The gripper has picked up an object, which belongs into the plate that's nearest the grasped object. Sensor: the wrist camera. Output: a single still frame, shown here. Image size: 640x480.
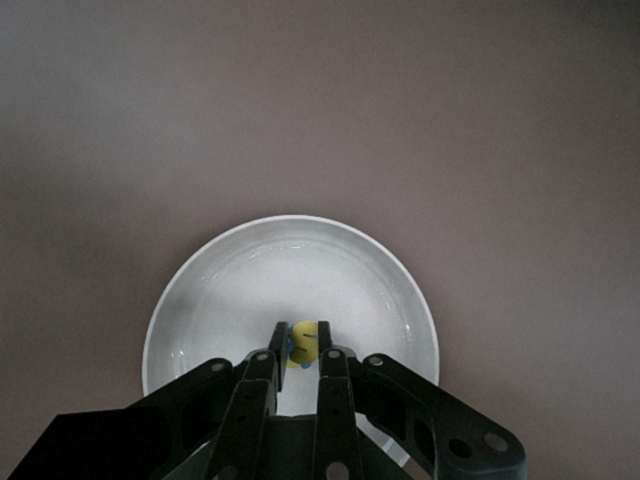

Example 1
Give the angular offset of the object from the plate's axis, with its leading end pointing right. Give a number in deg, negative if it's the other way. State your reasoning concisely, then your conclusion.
Leading end at [305, 341]
10 mm back along its center line: [304, 342]
If it were straight, that would be at [305, 346]
The difference has a component of 0.8 px left
At about 1.63 px/mm, that's 0.8 / 1.63 = 0.5 mm
Its back end leans asin(0.5 / 10) = 3° that way, so its leading end points right
=> 3

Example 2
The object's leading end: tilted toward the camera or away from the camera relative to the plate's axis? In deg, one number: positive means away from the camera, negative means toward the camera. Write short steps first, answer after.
Leading end at [305, 341]
10 mm back along its center line: [304, 342]
If it were straight, that would be at [305, 346]
The difference has a component of 3.3 px toward the camera
At about 1.69 px/mm, that's 3.3 / 1.69 = 2.0 mm
Its back end leans asin(2.0 / 10) = 12° that way, so its leading end points away from the camera
=> 12

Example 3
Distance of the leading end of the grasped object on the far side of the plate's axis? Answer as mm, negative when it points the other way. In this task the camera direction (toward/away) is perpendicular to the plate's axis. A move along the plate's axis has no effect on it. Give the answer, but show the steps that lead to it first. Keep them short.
Leading end at [305, 341], plate at [293, 360]
Gap along the axis ≈ 6.1 mm
Pushed straight in, it lands at [306, 338]
Its miss has a component of 23.8 px toward the camera
Scale that way ≈ 1.53 px/mm
Offset = 23.8 / 1.53 = 15.6 mm
=> -15.6

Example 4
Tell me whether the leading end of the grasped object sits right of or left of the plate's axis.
Right

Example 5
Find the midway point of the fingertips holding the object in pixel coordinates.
[305, 338]

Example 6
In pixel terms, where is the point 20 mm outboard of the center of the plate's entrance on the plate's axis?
[290, 373]
